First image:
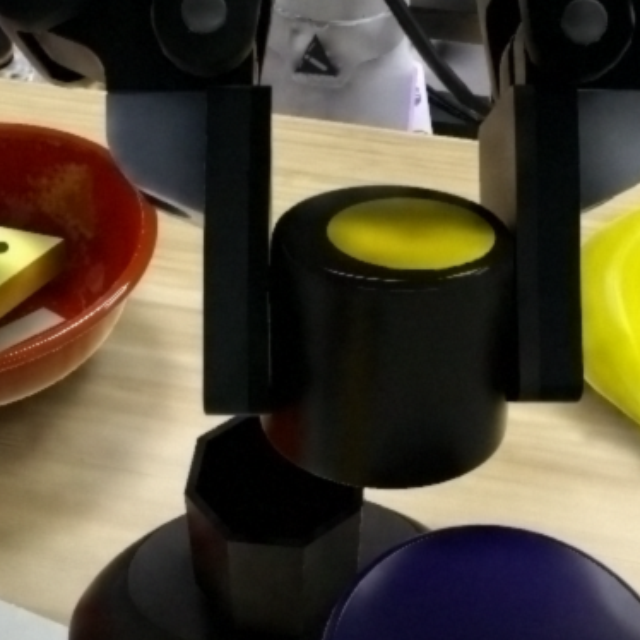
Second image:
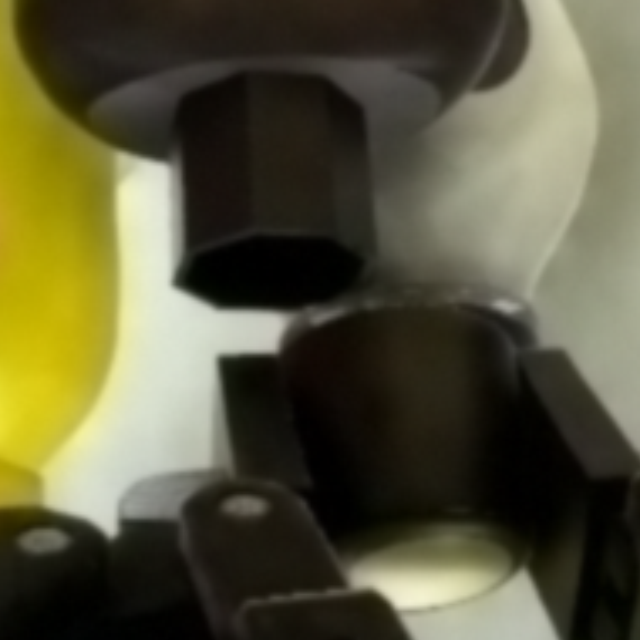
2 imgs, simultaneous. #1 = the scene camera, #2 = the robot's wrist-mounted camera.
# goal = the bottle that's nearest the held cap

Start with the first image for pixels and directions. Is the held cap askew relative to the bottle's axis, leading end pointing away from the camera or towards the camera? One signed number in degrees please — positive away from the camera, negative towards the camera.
-13
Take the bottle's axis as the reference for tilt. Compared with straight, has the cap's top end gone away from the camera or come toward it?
Away
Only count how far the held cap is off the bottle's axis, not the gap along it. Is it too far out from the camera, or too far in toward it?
Too far in toward the camera, 0.7 mm.
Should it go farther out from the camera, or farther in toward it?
Farther out from the camera, 0.7 mm.
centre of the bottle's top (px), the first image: (277, 472)
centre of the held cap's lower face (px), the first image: (382, 412)
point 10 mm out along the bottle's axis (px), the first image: (276, 424)
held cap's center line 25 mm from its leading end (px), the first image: (391, 237)
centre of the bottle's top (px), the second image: (274, 273)
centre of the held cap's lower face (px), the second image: (389, 378)
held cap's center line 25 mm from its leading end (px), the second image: (412, 559)
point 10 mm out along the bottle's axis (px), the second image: (277, 347)
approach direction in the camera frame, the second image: [0.00, -0.84, 0.54]
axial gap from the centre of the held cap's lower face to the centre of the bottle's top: 13.9 mm
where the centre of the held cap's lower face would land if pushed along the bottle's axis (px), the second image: (381, 276)
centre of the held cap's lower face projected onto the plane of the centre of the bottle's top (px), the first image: (377, 479)
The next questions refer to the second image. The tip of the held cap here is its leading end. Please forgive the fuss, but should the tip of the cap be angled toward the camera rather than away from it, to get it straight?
Yes
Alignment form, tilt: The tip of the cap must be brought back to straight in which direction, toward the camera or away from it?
The tip must be brought back 13° toward the camera.
